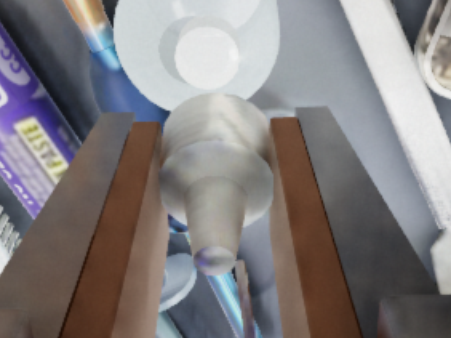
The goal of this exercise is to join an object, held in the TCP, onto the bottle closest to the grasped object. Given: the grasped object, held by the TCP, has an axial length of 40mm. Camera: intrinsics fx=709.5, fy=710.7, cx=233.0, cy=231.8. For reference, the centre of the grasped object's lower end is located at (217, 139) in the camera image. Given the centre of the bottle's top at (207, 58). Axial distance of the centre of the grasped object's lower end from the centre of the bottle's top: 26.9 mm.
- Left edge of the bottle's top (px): (174, 56)
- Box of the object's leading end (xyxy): [162, 92, 271, 182]
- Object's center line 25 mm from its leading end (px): (212, 301)
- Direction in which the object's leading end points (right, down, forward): [0.00, -0.69, 0.72]
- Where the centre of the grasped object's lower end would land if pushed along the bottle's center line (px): (221, 61)
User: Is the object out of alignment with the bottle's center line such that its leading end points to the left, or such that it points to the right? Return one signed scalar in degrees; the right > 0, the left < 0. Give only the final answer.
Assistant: -1
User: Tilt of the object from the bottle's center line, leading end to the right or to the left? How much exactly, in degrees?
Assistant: Left, 1°
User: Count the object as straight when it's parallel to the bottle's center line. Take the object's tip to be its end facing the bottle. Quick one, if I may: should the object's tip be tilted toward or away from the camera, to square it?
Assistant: Away
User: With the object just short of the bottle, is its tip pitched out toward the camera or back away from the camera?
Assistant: Out toward the camera
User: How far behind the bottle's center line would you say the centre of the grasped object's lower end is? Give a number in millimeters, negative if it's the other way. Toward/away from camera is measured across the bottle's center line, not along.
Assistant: 0.2
